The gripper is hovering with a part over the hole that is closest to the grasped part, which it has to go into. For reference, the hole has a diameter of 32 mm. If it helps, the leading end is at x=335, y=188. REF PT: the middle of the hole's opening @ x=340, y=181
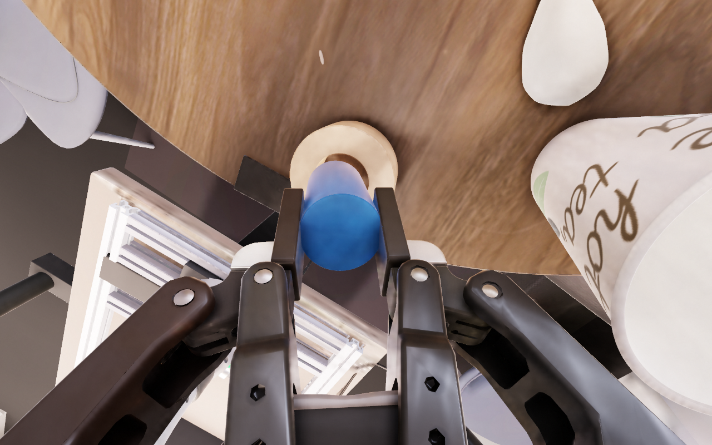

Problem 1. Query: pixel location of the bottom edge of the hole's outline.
x=341, y=208
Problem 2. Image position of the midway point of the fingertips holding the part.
x=339, y=207
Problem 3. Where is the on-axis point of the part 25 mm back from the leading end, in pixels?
x=337, y=203
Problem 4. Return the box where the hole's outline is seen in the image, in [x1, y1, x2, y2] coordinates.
[313, 153, 368, 208]
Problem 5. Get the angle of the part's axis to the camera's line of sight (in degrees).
16
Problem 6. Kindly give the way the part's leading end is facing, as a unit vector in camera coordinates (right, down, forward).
[-0.10, -0.37, 0.92]
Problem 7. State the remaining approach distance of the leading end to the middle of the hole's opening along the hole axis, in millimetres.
12.4 mm
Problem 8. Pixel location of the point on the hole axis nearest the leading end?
x=335, y=188
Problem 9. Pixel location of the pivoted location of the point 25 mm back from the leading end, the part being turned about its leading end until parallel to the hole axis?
x=322, y=204
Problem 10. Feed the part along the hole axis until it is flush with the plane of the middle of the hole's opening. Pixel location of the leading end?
x=340, y=182
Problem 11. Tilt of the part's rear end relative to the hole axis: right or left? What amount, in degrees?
16° right
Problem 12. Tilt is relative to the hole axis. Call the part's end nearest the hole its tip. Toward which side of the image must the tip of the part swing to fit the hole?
Right
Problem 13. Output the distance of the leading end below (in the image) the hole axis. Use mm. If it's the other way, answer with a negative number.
0.1
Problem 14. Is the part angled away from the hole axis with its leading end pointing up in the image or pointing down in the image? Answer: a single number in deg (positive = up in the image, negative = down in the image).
-1
